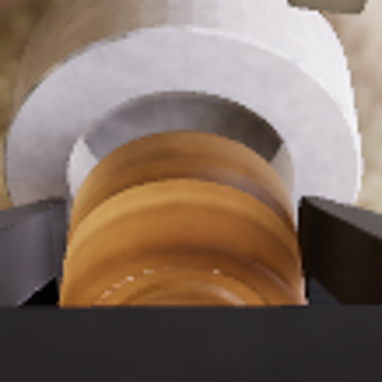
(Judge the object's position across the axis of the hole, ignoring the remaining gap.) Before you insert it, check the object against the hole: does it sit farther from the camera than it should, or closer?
Farther
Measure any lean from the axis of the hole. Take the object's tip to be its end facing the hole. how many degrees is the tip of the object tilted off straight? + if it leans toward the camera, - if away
-5°
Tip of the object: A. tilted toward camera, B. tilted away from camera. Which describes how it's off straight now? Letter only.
B
